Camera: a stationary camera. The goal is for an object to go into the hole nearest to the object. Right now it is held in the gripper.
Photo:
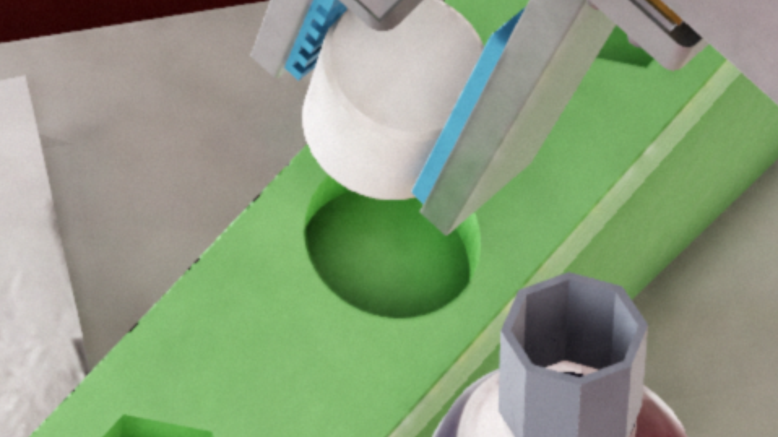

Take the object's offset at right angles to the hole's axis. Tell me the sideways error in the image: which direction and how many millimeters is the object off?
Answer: Left, 6.4 mm

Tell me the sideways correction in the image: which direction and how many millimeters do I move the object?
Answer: Right, 6.4 mm

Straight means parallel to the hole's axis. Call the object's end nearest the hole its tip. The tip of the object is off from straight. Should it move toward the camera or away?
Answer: away

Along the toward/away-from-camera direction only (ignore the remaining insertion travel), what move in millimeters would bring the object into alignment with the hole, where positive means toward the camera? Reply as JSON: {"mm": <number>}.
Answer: {"mm": 4.3}

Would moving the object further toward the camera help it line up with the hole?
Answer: Yes

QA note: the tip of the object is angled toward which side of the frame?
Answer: Left

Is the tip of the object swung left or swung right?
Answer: It's swung left.
